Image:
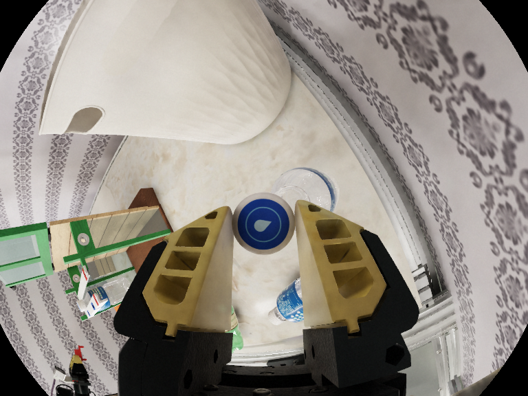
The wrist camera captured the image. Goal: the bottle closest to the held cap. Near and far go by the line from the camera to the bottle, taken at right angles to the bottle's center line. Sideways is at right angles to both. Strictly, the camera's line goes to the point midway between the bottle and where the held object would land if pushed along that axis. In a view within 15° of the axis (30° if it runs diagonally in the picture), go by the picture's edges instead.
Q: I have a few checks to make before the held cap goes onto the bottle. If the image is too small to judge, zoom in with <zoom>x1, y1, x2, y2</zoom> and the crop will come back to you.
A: <zoom>220, 180, 320, 280</zoom>
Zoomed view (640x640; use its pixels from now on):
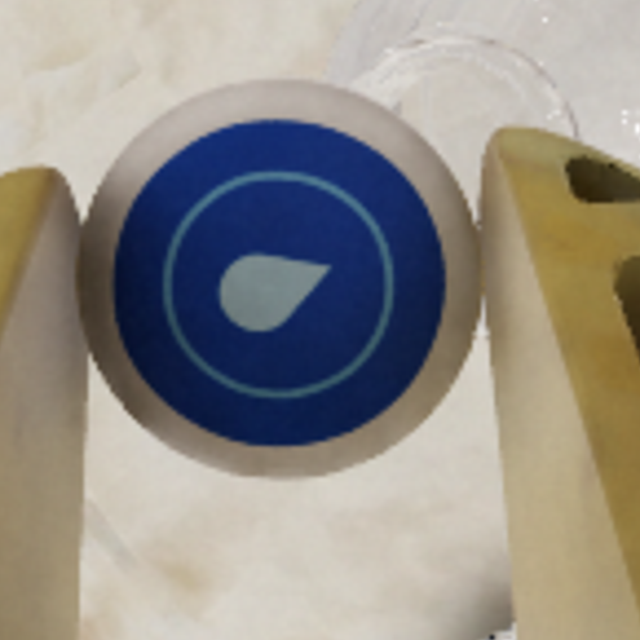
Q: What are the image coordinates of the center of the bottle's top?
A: (417, 179)
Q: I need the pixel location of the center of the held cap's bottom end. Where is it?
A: (284, 259)
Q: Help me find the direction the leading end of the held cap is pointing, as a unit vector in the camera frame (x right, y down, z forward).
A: [0.03, -0.01, 1.00]
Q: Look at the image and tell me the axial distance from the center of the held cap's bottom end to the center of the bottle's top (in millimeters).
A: 36.6
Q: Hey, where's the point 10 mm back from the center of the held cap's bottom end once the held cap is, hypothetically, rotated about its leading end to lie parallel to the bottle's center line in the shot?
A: (232, 284)
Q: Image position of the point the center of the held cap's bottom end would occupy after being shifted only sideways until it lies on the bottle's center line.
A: (282, 239)
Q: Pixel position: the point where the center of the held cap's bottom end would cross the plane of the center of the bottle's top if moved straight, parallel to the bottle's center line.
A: (418, 195)
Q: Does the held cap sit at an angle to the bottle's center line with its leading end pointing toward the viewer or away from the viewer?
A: away
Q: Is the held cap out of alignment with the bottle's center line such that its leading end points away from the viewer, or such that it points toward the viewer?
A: away
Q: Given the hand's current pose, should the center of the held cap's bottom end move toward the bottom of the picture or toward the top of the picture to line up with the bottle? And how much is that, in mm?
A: 1.7 mm up
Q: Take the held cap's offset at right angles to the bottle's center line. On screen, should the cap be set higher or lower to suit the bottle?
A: higher
